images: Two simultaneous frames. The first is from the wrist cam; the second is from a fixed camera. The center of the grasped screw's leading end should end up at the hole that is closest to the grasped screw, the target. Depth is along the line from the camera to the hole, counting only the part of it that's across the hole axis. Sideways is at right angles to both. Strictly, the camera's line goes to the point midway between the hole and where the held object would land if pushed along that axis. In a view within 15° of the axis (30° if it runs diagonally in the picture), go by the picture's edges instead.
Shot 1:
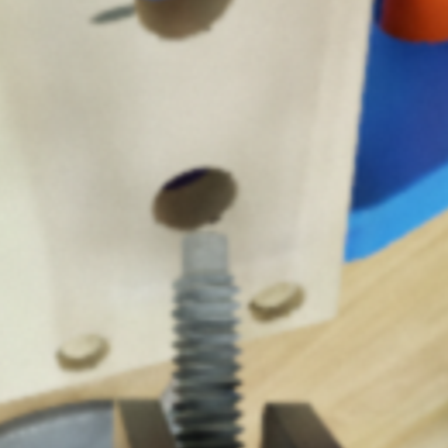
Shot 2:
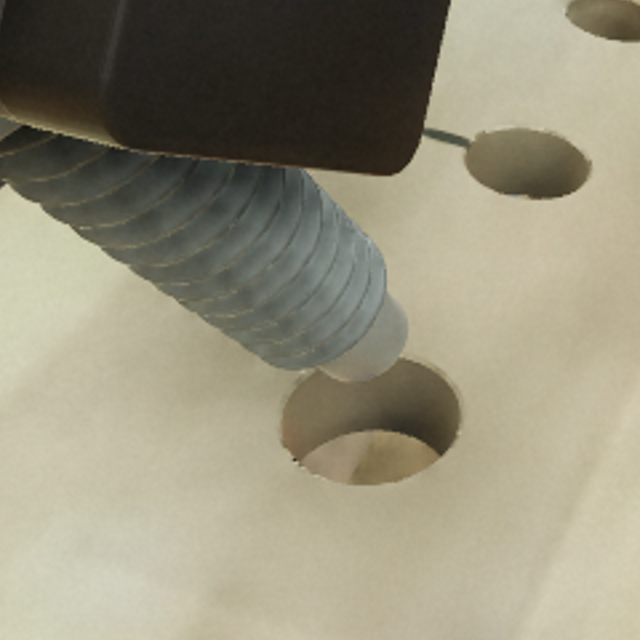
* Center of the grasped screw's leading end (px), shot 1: [204, 236]
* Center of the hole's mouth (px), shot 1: [195, 200]
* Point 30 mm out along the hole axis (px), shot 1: [254, 340]
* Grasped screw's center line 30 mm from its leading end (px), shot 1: [208, 424]
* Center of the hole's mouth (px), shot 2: [373, 413]
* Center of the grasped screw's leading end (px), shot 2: [365, 339]
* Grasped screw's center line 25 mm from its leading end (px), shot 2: [182, 183]
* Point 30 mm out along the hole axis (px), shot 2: [386, 110]
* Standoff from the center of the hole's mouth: 8.1 mm
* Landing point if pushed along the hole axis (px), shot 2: [363, 409]
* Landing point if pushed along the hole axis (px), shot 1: [189, 201]
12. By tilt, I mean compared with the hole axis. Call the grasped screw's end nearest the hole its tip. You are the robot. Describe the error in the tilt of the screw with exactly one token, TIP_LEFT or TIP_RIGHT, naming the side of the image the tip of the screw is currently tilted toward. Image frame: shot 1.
TIP_RIGHT
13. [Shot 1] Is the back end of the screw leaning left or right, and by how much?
Left, 21°
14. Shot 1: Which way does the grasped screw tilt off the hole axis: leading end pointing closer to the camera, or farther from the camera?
Closer
